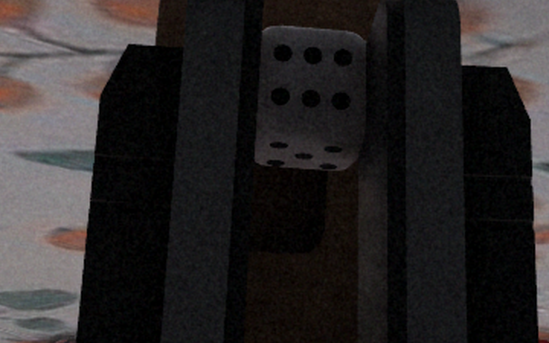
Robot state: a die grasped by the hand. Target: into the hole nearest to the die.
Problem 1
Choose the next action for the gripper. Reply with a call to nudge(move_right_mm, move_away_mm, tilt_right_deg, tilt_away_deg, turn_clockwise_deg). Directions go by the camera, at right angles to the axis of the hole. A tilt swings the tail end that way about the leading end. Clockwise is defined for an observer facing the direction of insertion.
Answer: nudge(-6.1, 5.3, -9, 3, 1)
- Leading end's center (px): (302, 120)
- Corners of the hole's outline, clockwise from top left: (221, 145), (329, 149), (322, 254), (212, 250)
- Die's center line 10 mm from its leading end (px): (310, 85)
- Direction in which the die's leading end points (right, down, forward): [-0.13, 0.33, 0.93]
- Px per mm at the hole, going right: 7.7
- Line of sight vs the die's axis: 21°
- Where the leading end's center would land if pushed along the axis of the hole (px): (328, 222)
